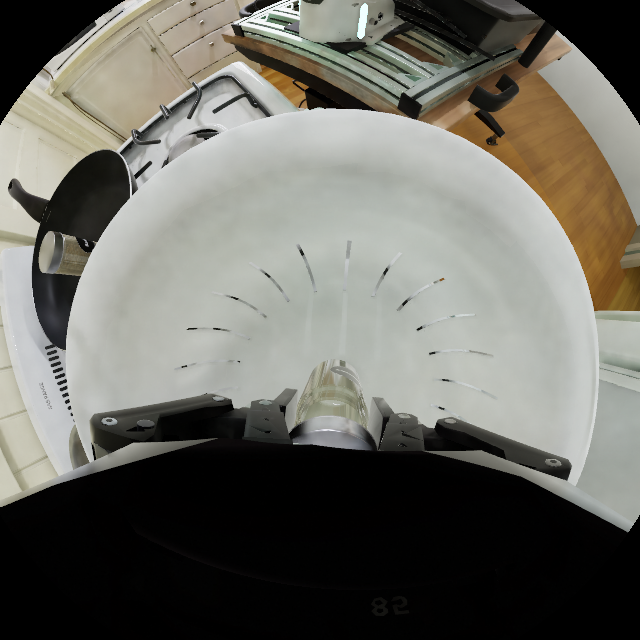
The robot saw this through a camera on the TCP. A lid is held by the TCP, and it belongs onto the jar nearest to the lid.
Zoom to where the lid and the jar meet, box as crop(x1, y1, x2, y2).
crop(230, 390, 370, 530)
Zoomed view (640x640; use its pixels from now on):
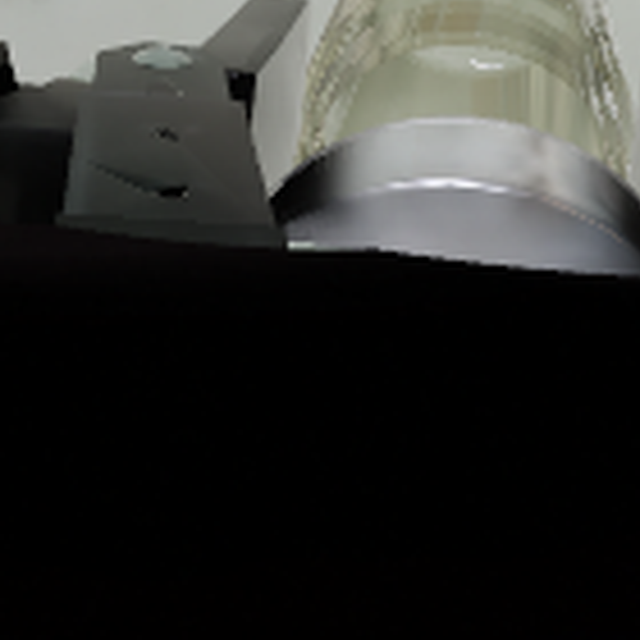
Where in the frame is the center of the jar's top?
(459, 186)
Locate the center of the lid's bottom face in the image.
(453, 306)
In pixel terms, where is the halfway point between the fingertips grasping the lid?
(471, 93)
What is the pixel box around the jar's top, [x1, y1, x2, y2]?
[292, 31, 628, 322]
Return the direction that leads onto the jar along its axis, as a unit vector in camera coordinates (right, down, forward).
[0.08, -0.05, 1.00]
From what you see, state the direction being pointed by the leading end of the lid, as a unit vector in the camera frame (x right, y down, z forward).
[0.06, -0.06, 1.00]
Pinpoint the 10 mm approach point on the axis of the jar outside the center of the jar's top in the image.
(456, 227)
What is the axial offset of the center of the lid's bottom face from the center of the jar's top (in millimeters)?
19
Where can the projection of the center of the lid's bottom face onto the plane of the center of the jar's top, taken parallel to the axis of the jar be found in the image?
(461, 219)
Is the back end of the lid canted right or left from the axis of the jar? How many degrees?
1 deg right
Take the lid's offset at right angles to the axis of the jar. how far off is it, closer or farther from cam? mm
farther, 4 mm
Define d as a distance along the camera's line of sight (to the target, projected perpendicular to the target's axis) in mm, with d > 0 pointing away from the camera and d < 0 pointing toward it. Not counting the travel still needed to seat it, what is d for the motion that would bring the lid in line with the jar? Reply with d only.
-4
